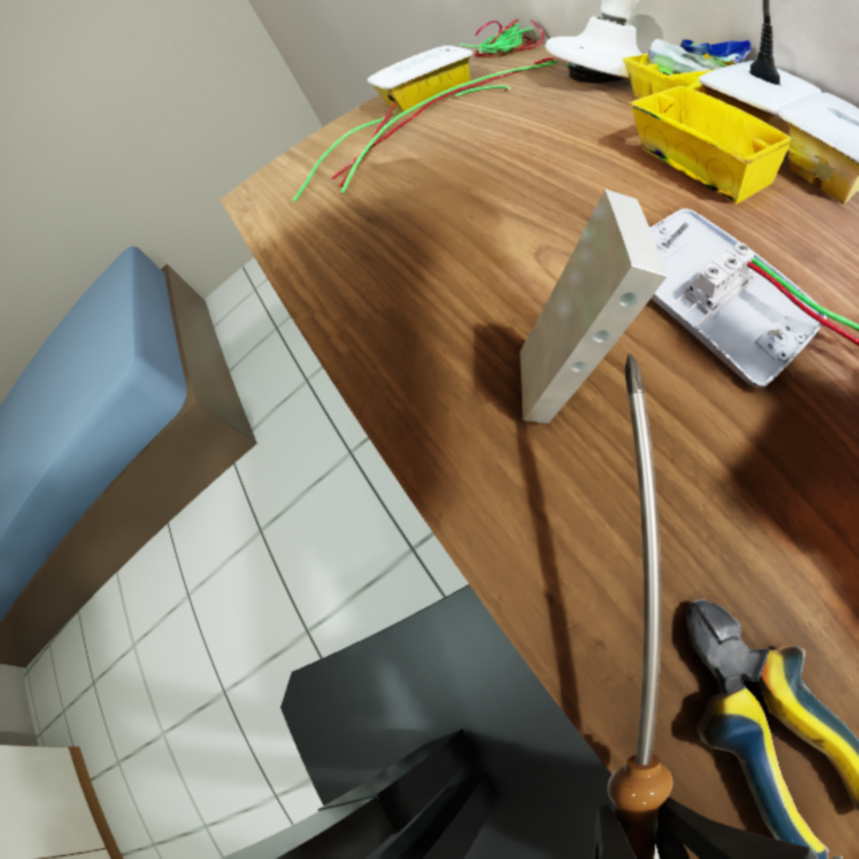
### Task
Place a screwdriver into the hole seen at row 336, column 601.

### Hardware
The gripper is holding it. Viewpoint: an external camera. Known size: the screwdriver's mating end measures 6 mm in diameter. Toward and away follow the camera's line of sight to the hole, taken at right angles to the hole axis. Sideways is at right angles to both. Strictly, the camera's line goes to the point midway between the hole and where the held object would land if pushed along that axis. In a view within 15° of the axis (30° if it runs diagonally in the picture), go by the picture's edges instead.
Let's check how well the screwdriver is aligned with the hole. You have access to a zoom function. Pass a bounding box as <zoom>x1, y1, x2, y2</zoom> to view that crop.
<zoom>540, 280, 690, 430</zoom>
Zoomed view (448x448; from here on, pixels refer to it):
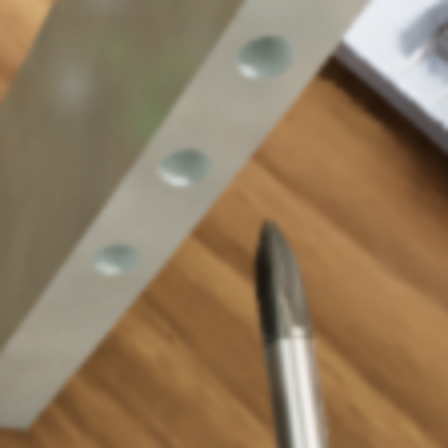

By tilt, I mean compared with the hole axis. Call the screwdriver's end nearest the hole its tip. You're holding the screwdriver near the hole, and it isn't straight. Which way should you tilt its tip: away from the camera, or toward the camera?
away

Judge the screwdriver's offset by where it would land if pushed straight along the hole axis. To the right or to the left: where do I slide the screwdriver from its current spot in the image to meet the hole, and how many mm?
To the left, 8.8 mm

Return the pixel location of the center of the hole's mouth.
[185, 167]

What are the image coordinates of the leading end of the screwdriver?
[268, 221]

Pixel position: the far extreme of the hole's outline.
[189, 183]

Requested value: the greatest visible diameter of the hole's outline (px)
55

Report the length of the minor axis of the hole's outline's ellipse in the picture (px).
34

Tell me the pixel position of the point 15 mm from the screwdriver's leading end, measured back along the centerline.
[288, 345]

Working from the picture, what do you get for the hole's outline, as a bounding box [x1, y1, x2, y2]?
[157, 149, 212, 184]

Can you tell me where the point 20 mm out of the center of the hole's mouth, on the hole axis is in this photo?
[209, 308]

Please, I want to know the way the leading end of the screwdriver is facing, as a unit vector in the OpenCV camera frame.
[-0.03, -0.98, 0.22]
